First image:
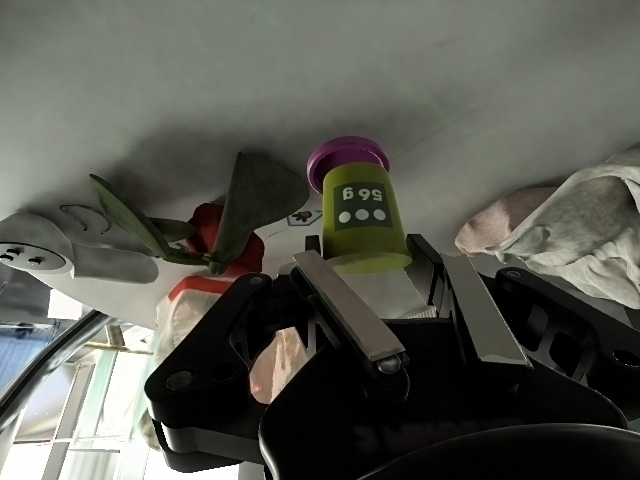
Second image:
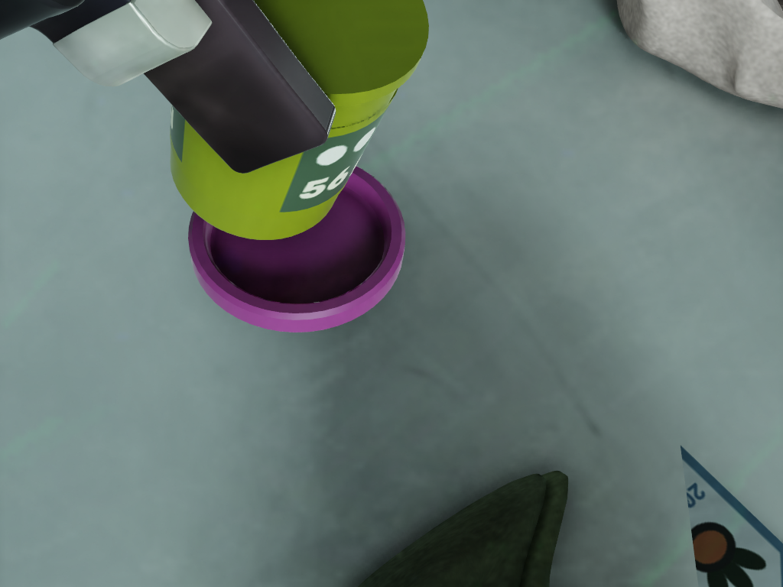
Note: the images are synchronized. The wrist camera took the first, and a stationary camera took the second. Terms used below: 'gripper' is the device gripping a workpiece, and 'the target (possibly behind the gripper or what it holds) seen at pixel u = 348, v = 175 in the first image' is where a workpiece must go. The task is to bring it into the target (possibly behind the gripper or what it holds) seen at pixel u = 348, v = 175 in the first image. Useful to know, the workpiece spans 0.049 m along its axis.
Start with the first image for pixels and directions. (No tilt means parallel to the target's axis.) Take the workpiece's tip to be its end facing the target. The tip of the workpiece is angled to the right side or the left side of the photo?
It is angled to the right side.
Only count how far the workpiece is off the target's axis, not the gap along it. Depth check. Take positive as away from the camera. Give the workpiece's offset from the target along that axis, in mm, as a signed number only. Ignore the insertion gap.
-9.9
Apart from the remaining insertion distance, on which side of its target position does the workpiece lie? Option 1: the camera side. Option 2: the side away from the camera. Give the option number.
1
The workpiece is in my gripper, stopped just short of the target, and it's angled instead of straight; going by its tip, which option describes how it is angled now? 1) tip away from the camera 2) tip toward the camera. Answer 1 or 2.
2
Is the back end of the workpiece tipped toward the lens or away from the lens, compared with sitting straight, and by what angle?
Away from the lens, 13°
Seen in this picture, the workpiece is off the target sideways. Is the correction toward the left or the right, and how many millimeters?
Toward the left, 4.2 mm
